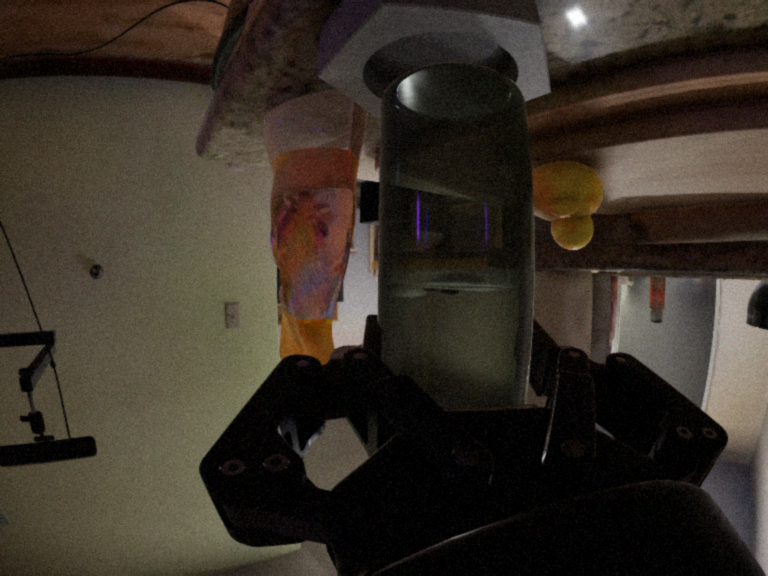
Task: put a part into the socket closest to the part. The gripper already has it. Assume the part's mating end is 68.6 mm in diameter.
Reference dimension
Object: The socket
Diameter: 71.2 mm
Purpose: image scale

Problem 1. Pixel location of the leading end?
x=452, y=94
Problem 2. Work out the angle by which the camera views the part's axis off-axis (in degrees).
61 degrees
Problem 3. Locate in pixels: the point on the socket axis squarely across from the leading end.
x=441, y=84
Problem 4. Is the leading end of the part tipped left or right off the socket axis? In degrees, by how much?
Right, 1 degree
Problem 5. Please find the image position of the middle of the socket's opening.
x=440, y=78
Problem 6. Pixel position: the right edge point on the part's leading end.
x=515, y=95
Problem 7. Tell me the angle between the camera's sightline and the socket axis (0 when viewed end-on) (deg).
58 degrees
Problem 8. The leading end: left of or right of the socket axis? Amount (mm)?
Right, 5 mm
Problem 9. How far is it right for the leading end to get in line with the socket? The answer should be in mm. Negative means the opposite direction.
-5
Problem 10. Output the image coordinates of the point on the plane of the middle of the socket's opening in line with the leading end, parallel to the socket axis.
x=451, y=88
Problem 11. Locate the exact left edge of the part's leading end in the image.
x=389, y=97
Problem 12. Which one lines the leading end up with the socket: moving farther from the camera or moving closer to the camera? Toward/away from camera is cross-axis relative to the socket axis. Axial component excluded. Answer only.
Closer
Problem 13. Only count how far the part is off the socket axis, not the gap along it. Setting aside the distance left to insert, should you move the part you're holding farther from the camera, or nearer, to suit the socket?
Nearer
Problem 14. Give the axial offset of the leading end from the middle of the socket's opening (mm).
4 mm
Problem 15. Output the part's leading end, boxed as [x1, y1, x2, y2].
[388, 59, 515, 120]
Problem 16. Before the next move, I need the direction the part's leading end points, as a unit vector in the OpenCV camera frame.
[0.01, -1.00, -0.04]
